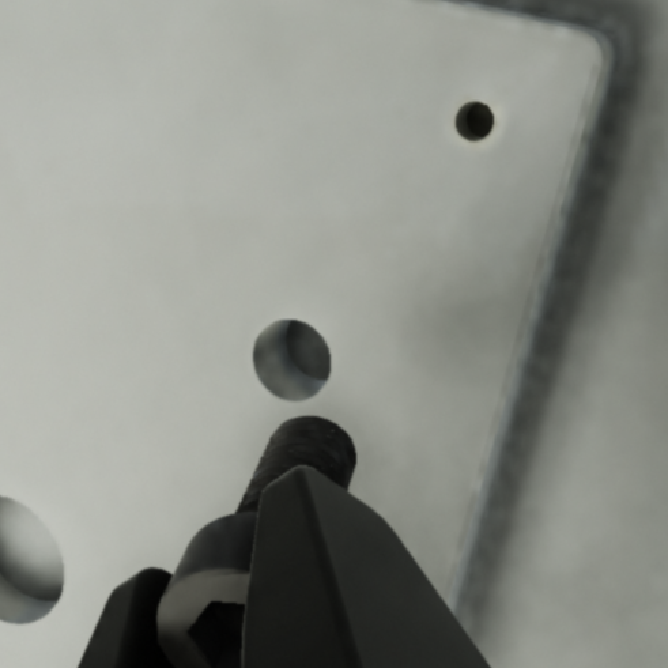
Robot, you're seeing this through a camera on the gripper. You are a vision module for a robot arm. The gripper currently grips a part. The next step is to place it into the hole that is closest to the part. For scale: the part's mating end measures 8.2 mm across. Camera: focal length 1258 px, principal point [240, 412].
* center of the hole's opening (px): [291, 360]
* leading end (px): [313, 452]
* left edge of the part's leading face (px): [269, 450]
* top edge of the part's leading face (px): [311, 412]
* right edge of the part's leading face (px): [357, 454]
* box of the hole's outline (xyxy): [253, 319, 329, 400]
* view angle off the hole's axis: 26 deg
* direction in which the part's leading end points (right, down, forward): [0.25, -0.47, 0.84]
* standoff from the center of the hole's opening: 18 mm
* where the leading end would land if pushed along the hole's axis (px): [375, 403]
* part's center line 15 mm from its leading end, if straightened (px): [247, 503]
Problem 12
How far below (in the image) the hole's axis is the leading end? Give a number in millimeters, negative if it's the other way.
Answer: 4
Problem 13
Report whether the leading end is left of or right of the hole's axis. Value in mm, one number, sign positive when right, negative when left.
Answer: 10
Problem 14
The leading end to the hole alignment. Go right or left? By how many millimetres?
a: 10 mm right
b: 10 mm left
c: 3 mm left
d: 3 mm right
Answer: b
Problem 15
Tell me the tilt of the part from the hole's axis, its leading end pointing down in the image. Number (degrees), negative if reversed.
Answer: -13
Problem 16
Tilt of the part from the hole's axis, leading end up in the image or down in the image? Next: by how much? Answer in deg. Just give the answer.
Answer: 13 deg up
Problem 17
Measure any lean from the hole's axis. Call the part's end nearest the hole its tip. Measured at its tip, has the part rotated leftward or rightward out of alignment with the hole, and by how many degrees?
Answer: Leftward, 9°
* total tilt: 16 deg
